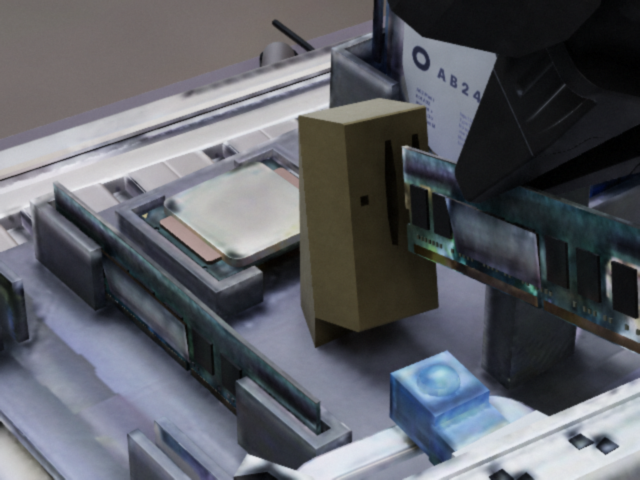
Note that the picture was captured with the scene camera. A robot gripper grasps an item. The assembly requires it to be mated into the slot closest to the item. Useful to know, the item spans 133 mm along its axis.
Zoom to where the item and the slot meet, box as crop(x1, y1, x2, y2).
crop(270, 0, 640, 370)
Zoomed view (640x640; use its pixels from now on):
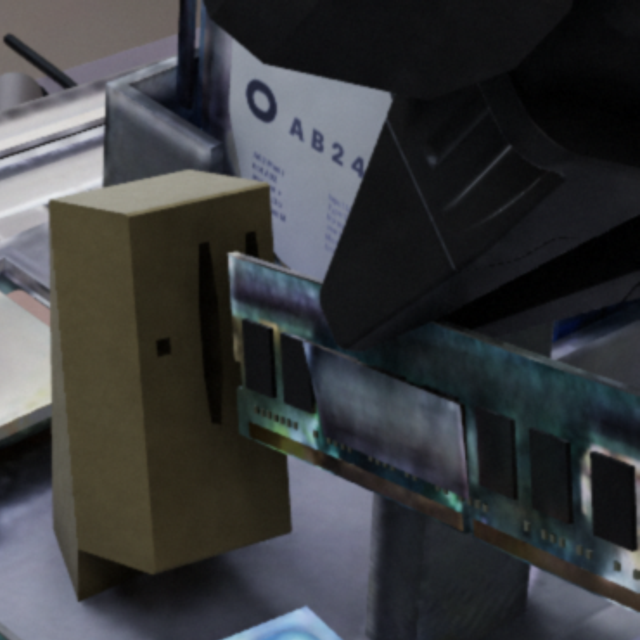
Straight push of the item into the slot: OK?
Not yet. Tilt the item's rear end 4 degrees up in the image and 10 degrees away from the camera, pivoting on its leading end. Then push it straight in.
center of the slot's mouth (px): (210, 335)
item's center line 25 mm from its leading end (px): (310, 372)
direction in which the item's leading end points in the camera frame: [-0.42, -0.20, 0.89]
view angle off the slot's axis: 39 degrees
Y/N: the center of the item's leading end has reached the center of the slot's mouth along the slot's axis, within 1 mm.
no
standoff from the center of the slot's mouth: 6.9 mm
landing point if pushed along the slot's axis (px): (211, 337)
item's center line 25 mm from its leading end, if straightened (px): (336, 366)
